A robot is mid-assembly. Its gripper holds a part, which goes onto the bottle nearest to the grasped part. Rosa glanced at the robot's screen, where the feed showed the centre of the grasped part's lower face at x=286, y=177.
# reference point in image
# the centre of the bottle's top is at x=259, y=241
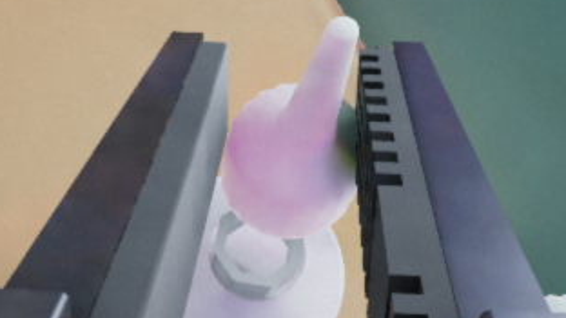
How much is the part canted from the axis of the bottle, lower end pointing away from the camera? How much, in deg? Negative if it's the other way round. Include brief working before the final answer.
Lower end at x=286, y=177
30 mm back along its center line: x=329, y=53
If it were straight, that would be at x=325, y=57
The difference has a component of 4.9 px farther from the camera
At about 9.32 px/mm, that's 4.9 / 9.32 = 0.5 mm
Its back end leans asin(0.5 / 30) = 1° that way, so its lower end points closer to the camera
Answer: -1

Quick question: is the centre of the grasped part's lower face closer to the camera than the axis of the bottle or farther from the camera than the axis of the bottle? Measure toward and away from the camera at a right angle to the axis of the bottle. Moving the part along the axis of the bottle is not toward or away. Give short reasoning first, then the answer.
Lower end at x=286, y=177, bottle at x=259, y=241
Gap along the axis ≈ 15.2 mm
Pushed straight on, it lands at x=273, y=217
Its miss has a component of 27.4 px farther from the camera
Scale that way ≈ 6.89 px/mm
Offset = 27.4 / 6.89 = 4.0 mm
Answer: Farther
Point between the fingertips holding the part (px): x=295, y=90
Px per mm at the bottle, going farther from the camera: 7.0
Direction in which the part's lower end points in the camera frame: [-0.16, 0.44, 0.88]
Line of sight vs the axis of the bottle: 18°
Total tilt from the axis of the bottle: 1°
